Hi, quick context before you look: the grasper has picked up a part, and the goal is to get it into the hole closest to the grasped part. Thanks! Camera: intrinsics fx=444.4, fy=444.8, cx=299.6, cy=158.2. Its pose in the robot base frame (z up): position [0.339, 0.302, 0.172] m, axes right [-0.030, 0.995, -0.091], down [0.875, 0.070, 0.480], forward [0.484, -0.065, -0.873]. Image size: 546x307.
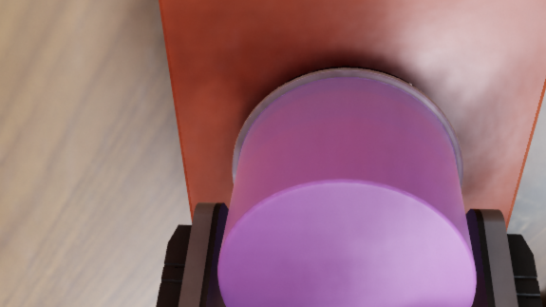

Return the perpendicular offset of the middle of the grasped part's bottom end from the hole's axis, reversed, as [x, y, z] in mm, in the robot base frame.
[4.3, 0.2, 0.0]
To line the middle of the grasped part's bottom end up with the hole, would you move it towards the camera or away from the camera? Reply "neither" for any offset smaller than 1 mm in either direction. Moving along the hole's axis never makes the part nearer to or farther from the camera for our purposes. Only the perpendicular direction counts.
away
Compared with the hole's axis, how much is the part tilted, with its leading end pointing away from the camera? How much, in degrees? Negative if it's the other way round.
1
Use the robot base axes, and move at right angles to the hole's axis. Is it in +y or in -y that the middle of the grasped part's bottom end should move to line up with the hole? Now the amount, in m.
0.000 m
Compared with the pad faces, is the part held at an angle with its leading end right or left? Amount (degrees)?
right, 1°
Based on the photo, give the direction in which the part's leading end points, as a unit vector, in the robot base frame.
[0.01, 0.00, -1.00]
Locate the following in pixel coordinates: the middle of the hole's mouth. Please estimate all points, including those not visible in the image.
(344, 171)
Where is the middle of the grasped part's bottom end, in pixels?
(344, 176)
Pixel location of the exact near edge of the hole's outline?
(345, 65)
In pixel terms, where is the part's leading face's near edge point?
(345, 66)
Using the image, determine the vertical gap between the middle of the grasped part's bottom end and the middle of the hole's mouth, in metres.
0.011 m
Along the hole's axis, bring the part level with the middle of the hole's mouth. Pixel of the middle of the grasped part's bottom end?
(344, 161)
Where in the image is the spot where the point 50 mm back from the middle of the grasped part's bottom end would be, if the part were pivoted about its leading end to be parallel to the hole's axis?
(343, 284)
